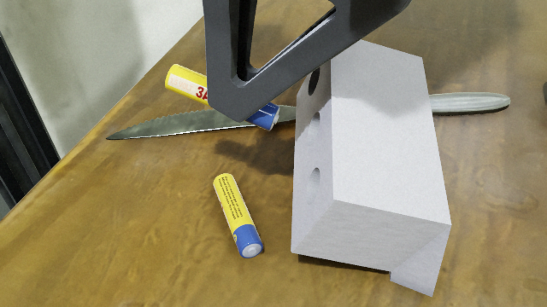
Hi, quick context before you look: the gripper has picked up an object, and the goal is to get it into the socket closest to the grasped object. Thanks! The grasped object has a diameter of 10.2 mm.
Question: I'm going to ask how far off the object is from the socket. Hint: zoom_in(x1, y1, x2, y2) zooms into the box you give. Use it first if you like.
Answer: zoom_in(160, 10, 360, 210)
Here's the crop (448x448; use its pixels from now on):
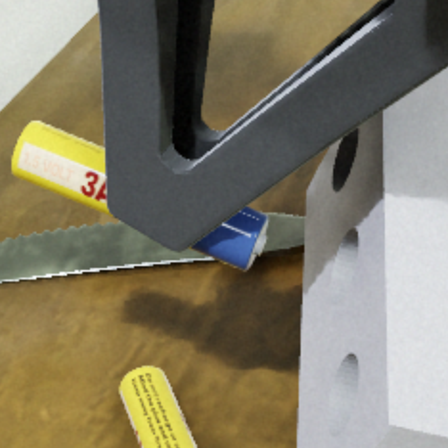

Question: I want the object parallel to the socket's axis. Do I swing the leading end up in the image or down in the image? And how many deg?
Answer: Up, 8°

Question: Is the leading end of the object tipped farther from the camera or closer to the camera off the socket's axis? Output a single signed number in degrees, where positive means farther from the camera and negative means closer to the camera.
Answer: -17

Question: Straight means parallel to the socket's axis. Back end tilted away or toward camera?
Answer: away
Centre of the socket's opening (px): [344, 266]
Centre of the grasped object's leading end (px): [263, 246]
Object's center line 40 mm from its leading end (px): [46, 156]
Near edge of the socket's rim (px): [355, 269]
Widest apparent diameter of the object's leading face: 61 px
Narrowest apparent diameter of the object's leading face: 6 px
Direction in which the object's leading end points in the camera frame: [0.92, 0.38, -0.08]
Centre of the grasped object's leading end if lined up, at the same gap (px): [263, 246]
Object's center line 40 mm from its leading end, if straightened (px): [25, 186]
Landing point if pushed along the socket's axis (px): [343, 266]
